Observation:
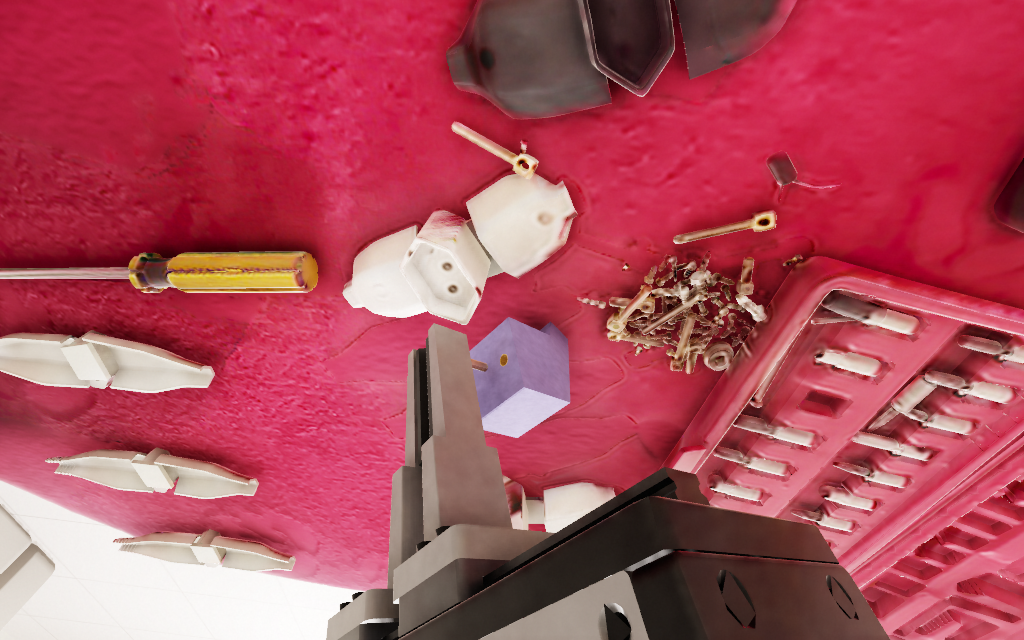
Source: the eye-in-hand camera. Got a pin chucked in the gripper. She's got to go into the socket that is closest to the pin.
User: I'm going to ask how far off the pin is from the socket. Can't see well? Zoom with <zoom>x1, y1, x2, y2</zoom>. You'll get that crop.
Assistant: <zoom>450, 320, 550, 420</zoom>
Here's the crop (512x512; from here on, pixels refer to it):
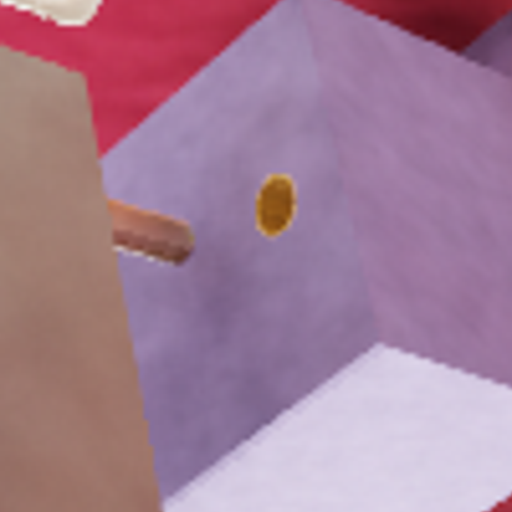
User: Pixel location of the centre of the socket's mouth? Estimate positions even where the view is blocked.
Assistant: (275, 204)
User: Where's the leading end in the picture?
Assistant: (186, 244)
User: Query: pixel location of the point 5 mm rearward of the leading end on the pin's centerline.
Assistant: (136, 231)
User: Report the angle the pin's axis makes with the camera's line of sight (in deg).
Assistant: 50
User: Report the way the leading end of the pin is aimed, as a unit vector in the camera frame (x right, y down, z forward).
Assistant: [0.71, 0.26, 0.66]
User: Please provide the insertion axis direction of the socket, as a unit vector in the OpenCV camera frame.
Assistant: [0.73, 0.33, 0.60]
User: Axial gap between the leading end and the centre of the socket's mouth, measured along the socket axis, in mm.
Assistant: 2 mm
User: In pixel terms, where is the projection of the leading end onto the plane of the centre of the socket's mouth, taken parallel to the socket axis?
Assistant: (206, 251)
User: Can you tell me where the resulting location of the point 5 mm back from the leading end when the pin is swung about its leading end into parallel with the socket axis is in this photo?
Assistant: (134, 226)
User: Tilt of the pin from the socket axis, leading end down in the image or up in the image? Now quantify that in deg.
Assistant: 4° up
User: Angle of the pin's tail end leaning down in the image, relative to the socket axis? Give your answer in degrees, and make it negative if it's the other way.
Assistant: +4
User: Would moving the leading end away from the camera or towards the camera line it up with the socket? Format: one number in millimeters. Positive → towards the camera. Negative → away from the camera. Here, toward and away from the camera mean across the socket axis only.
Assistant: +6
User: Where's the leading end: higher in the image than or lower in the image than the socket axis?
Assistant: lower
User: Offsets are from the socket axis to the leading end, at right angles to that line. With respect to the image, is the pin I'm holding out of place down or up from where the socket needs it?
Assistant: down
